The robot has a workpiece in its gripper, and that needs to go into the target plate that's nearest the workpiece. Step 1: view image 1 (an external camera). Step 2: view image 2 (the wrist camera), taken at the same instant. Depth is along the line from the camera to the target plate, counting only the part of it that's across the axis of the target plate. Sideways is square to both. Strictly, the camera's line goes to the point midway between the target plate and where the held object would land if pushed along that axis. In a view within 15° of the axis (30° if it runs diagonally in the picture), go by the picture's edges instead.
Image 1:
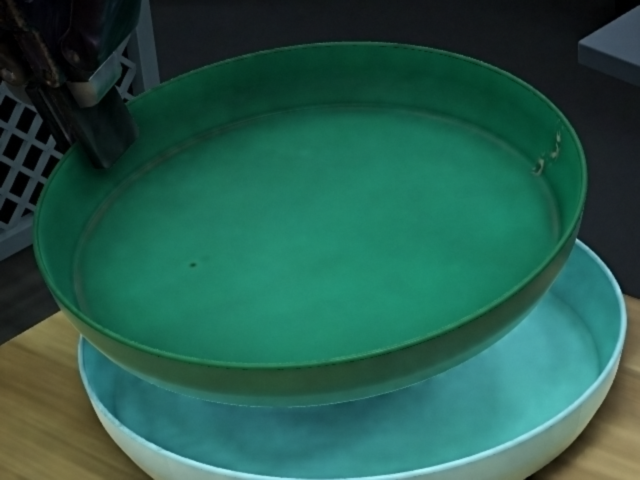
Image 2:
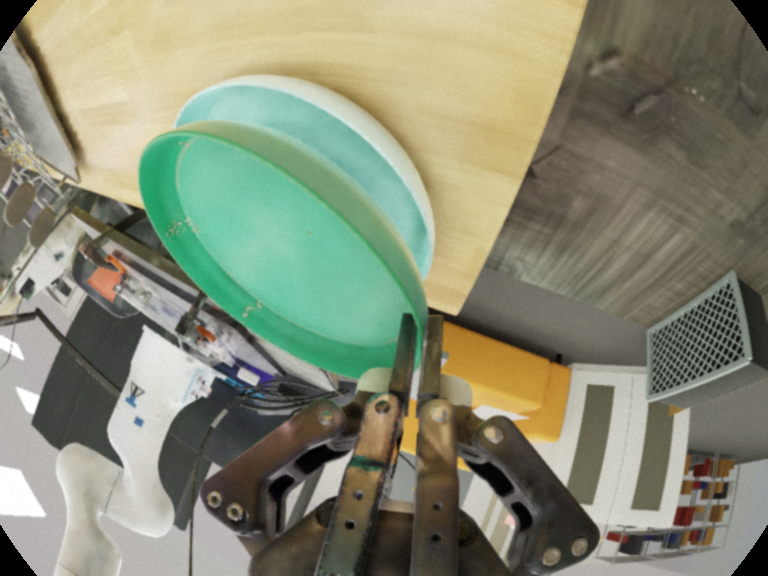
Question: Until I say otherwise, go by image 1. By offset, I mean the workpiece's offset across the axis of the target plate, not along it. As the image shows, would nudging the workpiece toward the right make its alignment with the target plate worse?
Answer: No
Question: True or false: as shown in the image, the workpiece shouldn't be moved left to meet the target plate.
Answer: True
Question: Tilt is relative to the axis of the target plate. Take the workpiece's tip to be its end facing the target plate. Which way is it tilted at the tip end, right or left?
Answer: right
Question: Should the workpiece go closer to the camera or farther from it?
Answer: Closer
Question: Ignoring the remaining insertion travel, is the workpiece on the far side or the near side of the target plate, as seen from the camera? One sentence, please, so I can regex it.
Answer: It is on the far side.
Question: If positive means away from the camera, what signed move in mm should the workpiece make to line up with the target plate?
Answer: -9.5 mm
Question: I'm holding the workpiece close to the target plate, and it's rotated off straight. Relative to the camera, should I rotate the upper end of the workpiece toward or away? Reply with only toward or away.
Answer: away
